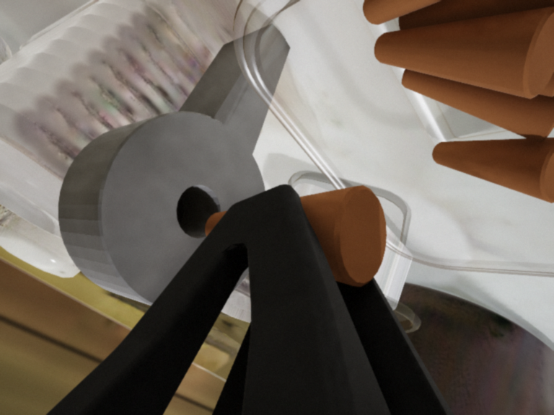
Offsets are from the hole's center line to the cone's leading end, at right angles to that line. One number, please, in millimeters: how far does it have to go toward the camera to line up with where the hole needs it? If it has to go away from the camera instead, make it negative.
-4 mm

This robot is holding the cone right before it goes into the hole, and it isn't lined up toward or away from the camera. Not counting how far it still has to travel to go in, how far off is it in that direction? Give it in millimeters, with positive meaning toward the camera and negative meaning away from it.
+4 mm

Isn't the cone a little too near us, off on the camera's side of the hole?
Yes

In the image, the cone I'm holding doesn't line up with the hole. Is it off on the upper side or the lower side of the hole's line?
lower
